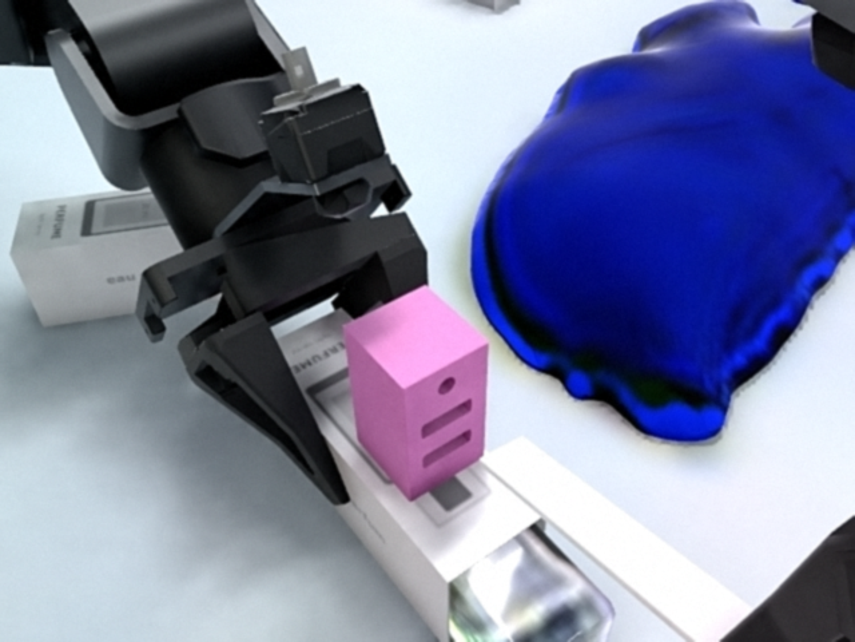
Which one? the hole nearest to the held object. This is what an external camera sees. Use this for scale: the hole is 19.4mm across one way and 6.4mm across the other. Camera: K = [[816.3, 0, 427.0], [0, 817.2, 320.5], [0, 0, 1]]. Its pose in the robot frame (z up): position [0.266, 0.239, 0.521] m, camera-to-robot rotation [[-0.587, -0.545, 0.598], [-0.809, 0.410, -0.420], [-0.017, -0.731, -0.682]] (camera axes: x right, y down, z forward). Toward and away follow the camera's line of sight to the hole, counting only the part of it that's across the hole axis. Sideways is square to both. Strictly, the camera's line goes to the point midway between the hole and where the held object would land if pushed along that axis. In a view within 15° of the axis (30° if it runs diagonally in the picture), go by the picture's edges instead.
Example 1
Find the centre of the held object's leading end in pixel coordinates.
[501, 450]
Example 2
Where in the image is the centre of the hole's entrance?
[447, 418]
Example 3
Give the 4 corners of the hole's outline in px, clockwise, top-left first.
[421, 426], [471, 397], [471, 410], [421, 440]
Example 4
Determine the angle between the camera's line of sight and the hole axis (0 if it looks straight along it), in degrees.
59.0
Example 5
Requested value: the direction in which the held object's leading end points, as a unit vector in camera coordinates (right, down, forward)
[-0.50, -0.33, 0.80]
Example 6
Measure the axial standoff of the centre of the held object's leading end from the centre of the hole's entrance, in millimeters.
19.9
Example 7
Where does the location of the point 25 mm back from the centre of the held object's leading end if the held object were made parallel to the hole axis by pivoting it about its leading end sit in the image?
[559, 508]
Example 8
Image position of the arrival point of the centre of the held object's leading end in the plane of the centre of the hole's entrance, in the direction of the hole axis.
[460, 409]
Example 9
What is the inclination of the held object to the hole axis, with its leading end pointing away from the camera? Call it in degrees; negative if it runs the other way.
17.1
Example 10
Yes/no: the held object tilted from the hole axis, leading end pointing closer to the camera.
No
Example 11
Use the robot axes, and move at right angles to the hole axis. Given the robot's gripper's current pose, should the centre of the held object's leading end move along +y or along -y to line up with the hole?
+y
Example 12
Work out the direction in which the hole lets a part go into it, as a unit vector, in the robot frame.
[1.00, 0.00, 0.00]
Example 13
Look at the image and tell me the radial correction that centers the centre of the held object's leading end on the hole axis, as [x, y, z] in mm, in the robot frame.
[0.0, 5.1, -0.7]
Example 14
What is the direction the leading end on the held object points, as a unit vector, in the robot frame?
[0.95, -0.07, -0.30]
